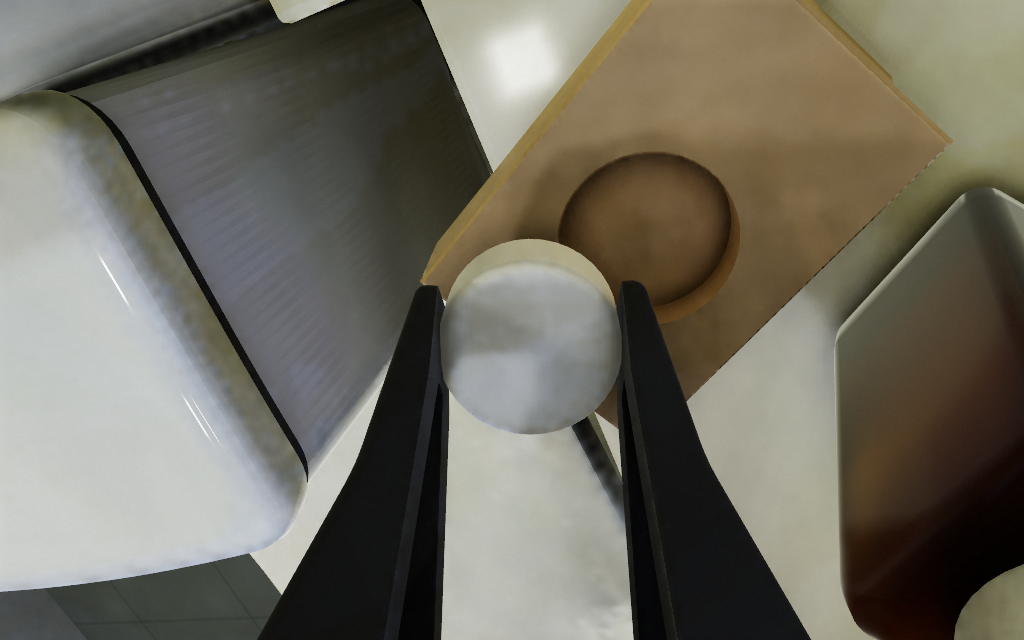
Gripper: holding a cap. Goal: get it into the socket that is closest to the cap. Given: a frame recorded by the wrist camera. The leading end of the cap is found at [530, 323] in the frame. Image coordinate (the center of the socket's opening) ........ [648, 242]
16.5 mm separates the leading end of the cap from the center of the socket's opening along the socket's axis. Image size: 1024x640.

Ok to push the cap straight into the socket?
No. Swing the cap's back end 5° away from the camera, pivoting on its leading end. Shift the cap 22.7 mm right and 7.1 mm towards the camera. Then slide it straight in.
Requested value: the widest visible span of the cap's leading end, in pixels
172
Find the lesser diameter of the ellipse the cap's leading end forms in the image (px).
162
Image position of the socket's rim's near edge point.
[641, 152]
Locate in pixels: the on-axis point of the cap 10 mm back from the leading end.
[529, 342]
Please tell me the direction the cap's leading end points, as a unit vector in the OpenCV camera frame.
[0.04, -0.31, 0.95]
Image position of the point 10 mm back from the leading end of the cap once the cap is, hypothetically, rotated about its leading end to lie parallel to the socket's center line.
[528, 346]
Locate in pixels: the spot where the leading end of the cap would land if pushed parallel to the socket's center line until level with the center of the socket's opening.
[533, 289]
